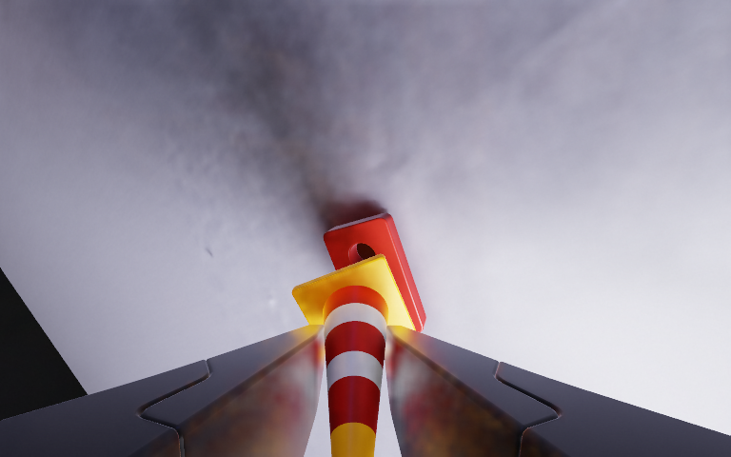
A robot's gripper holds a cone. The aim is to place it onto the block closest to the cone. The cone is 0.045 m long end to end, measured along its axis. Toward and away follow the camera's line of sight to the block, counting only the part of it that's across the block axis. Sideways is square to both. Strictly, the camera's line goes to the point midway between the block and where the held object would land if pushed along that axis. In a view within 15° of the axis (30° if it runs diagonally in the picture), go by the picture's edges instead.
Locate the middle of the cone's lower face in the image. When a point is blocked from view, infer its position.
[355, 308]
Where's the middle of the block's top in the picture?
[372, 282]
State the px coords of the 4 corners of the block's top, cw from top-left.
[320, 234], [384, 216], [426, 332], [362, 337]
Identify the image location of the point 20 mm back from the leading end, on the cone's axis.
[354, 361]
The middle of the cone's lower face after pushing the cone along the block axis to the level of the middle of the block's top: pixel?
[374, 282]
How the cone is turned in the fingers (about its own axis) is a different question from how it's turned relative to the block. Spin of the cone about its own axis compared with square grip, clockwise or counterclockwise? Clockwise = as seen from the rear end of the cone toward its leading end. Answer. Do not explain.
counterclockwise
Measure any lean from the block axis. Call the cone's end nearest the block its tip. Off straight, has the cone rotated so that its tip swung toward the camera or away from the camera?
Away from the camera
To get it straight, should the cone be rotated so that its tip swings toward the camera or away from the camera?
Toward the camera
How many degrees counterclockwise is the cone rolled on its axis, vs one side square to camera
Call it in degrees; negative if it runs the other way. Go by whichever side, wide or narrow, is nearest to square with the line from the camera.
24
